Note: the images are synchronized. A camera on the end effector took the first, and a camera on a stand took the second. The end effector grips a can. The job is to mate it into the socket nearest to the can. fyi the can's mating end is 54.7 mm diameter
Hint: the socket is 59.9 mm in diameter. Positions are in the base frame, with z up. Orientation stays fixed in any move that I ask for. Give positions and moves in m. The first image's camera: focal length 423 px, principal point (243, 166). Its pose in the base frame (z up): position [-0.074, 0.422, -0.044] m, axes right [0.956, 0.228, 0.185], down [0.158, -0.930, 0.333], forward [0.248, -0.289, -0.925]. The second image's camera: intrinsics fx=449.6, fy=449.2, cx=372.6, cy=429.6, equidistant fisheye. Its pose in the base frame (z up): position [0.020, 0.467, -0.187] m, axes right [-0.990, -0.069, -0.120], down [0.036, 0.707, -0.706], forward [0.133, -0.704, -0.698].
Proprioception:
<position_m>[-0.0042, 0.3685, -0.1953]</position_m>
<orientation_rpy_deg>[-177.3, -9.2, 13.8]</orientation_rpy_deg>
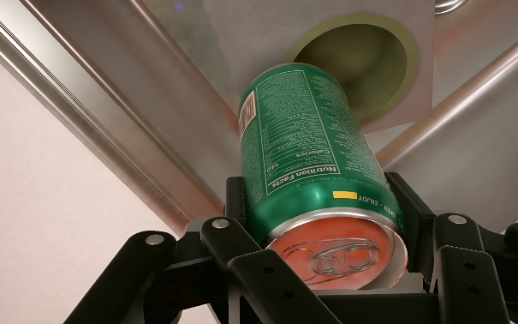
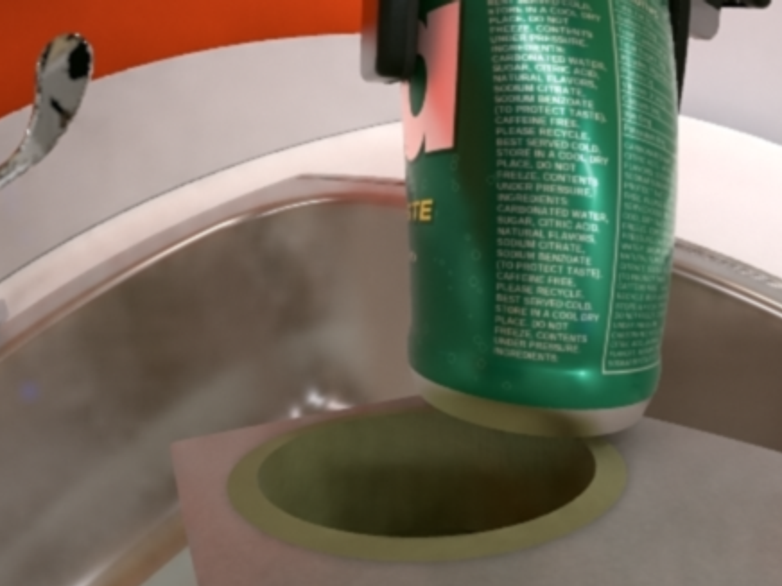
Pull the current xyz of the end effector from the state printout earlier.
[-0.0042, 0.3685, -0.1953]
